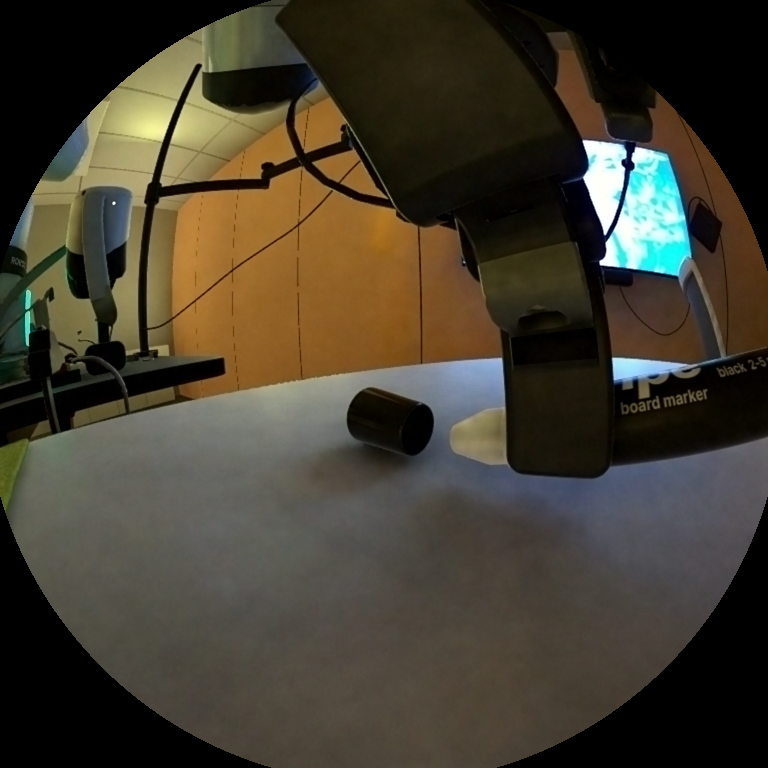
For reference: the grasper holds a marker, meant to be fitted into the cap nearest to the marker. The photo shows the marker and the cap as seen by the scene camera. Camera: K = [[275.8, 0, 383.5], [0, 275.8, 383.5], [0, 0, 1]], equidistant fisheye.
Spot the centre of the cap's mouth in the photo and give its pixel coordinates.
[418, 430]
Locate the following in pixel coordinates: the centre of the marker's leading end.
[457, 438]
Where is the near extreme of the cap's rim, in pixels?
[403, 426]
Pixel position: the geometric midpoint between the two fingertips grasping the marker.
[565, 454]
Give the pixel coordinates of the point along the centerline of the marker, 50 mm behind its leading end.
[647, 418]
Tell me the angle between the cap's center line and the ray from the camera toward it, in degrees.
55.0°
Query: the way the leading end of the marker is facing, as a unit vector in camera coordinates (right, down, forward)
[-0.70, 0.16, 0.69]
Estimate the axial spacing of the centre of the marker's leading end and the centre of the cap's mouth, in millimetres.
12.4 mm
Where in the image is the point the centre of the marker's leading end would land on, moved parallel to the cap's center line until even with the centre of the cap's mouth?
[422, 428]
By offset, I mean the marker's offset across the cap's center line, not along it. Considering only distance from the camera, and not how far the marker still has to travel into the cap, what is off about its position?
It is too far from the camera
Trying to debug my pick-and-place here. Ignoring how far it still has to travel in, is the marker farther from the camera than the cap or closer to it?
Farther
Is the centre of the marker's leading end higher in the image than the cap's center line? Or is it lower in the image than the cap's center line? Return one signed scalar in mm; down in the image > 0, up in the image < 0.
-0.8
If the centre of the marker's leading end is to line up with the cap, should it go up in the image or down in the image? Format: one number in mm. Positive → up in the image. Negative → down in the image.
-0.8
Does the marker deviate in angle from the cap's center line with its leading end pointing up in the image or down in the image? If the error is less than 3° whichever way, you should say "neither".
down
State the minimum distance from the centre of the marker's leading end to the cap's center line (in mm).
1.9 mm
